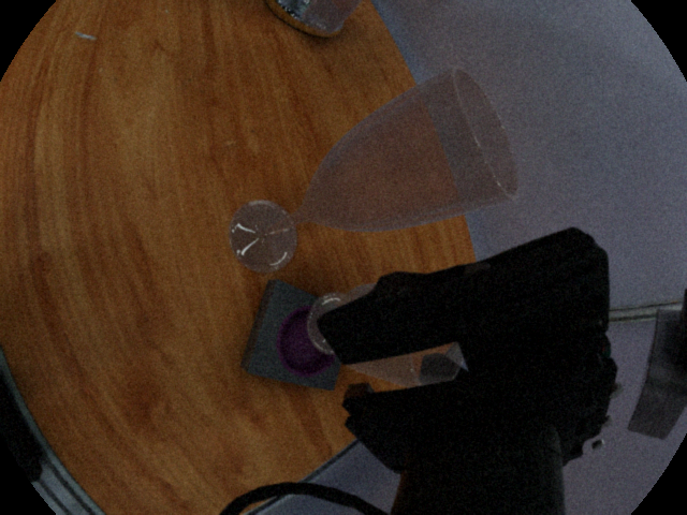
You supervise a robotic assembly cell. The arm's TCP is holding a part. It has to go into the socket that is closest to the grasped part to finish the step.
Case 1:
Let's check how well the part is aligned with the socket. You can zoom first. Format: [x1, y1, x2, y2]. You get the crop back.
[240, 240, 410, 410]
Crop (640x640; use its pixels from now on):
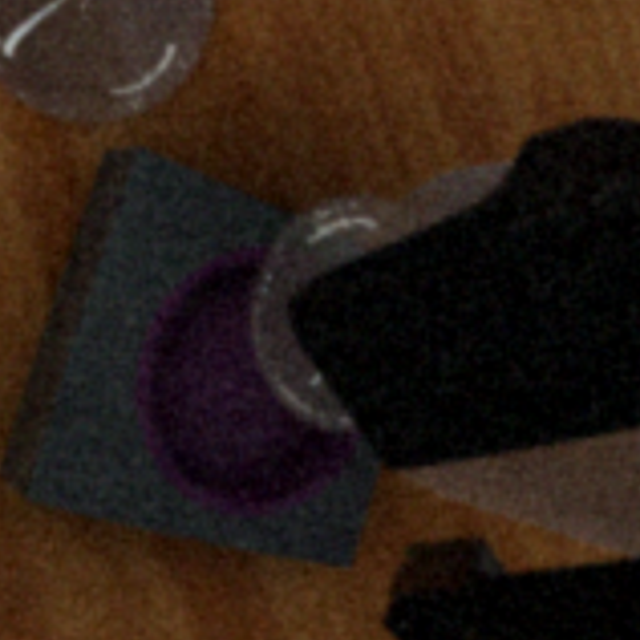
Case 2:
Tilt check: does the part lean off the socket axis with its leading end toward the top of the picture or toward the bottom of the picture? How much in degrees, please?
1° up
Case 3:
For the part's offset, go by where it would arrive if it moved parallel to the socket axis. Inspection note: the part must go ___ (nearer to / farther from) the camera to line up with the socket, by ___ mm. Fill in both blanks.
Nearer to, 11.1 mm
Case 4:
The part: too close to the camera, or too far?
Too far
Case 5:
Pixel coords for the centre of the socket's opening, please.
(263, 383)
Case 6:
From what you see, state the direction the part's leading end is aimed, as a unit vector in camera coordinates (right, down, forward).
[-0.60, 0.11, 0.79]
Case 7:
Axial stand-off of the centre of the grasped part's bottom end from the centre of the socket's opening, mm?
15.1 mm
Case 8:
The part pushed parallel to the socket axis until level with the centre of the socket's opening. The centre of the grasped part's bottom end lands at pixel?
(317, 308)
